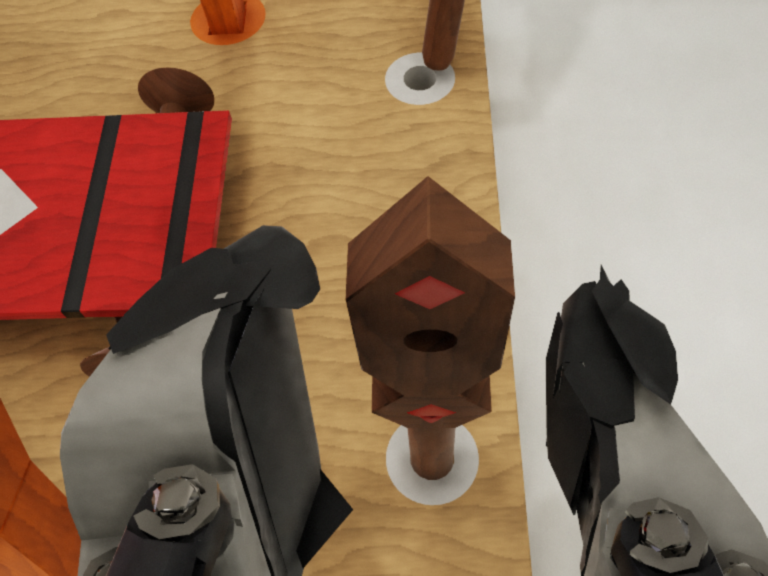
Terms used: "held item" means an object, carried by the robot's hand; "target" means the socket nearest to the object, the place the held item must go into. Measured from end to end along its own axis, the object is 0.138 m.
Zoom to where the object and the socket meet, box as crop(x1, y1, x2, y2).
crop(360, 0, 500, 140)
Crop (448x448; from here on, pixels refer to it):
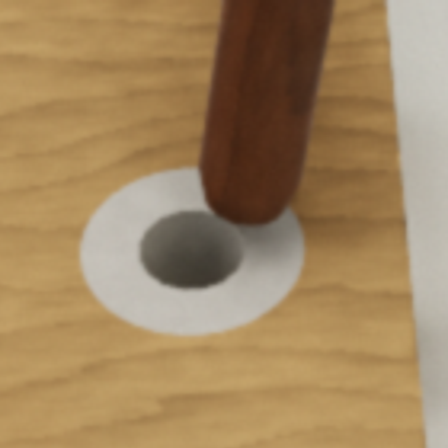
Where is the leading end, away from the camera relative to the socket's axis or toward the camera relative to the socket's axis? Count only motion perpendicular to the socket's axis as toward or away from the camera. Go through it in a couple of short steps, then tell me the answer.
Leading end at [245, 201], socket at [192, 249]
Gap along the axis ≈ 3.5 mm
Pushed straight in, it lands at [245, 225]
Its miss has a component of 22.7 px away from the camera
Scale that way ≈ 6.93 px/mm
Offset = 22.7 / 6.93 = 3.3 mm
Answer: away
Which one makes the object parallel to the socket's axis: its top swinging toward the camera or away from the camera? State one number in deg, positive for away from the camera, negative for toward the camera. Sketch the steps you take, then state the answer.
If it were straight, the object would be seen about 45° from end-on
It's seen about 53° from end-on
Its top leans 53 - 45 = 8° away from the camera, so its leading end points toward the camera
Answer: -8
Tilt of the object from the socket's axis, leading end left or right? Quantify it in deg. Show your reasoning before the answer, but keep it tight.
Leading end at [245, 201]
20 mm back along its center line: [272, 36]
If it were straight, that would be at [245, 52]
The difference has a component of 27.7 px right
At about 10.11 px/mm, that's 27.7 / 10.11 = 2.7 mm
Its top leans asin(2.7 / 20) = 8° that way, so its leading end points left
Answer: left, 8 degrees
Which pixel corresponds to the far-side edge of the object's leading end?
[243, 173]
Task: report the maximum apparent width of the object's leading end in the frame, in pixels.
89 px
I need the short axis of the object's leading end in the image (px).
56 px
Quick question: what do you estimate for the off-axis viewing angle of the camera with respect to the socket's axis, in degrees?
44 degrees
